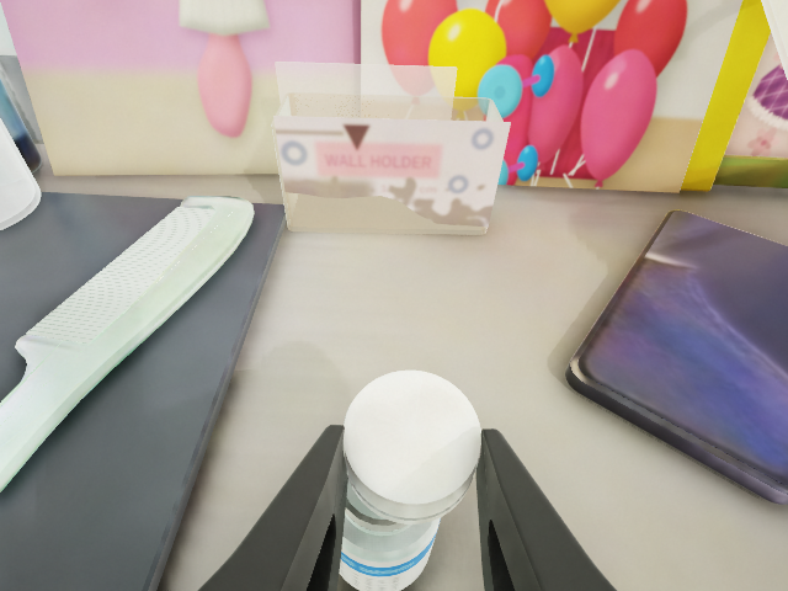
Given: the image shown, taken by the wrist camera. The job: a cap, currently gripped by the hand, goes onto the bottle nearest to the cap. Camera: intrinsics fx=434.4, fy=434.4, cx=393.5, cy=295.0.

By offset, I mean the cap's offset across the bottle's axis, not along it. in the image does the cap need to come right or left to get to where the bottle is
left
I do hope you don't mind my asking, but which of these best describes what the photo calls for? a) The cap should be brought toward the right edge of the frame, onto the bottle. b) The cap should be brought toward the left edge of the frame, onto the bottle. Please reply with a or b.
b
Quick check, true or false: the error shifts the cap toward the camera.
False
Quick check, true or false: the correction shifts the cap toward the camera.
True
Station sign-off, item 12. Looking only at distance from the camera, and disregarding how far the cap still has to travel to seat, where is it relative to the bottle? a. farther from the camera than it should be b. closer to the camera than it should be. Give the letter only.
a
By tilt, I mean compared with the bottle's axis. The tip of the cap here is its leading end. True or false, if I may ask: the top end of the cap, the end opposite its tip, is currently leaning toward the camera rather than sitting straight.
True
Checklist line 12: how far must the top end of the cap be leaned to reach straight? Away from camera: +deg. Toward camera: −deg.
7°
